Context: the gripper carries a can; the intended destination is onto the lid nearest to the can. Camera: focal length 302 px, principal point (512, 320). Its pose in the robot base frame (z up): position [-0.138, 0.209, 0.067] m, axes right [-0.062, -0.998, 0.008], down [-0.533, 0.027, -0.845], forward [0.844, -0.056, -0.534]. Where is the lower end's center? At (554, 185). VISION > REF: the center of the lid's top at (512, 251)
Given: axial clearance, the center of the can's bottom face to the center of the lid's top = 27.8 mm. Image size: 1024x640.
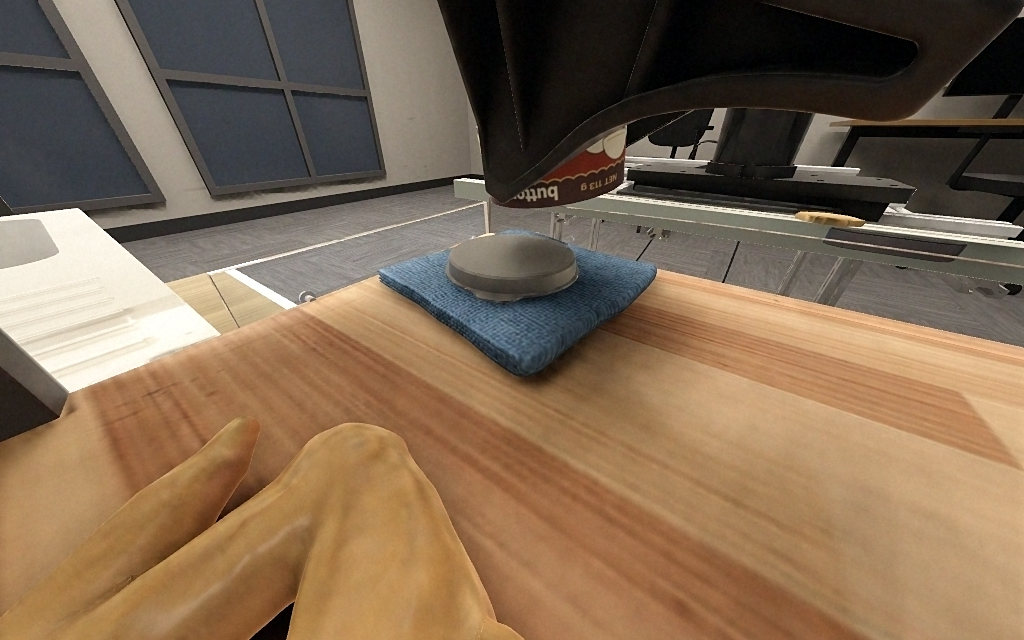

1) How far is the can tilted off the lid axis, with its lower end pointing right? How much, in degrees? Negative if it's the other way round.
+9
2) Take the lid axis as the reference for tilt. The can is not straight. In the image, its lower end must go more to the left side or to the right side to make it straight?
left
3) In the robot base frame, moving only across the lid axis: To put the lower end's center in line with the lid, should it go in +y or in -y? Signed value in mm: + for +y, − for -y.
+21.7
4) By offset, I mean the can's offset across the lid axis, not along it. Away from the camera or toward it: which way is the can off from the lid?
away
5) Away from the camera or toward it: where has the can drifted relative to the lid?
Away from it
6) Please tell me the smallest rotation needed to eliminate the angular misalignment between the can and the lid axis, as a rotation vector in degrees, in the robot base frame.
[10, 4, 0]
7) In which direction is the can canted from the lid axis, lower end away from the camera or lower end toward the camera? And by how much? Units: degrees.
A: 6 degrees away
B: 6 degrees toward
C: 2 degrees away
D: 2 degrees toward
A
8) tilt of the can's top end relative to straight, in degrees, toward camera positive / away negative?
+6°
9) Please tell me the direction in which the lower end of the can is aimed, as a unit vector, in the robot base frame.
[0.07, -0.17, -0.98]
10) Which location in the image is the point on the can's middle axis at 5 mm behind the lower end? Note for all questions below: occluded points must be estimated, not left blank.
(553, 174)
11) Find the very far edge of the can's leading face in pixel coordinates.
(551, 171)
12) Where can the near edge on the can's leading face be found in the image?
(558, 205)
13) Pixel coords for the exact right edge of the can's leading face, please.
(622, 175)
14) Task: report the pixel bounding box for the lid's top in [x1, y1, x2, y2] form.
[447, 233, 576, 278]
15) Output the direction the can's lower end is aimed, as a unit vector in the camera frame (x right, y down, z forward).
[0.16, 0.79, 0.60]
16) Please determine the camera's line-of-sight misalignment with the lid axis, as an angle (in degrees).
70 degrees
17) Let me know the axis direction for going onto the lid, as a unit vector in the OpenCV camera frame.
[-0.01, 0.85, 0.53]
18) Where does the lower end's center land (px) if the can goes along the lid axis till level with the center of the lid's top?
(550, 240)
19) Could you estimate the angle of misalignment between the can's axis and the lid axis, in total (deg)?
11 degrees
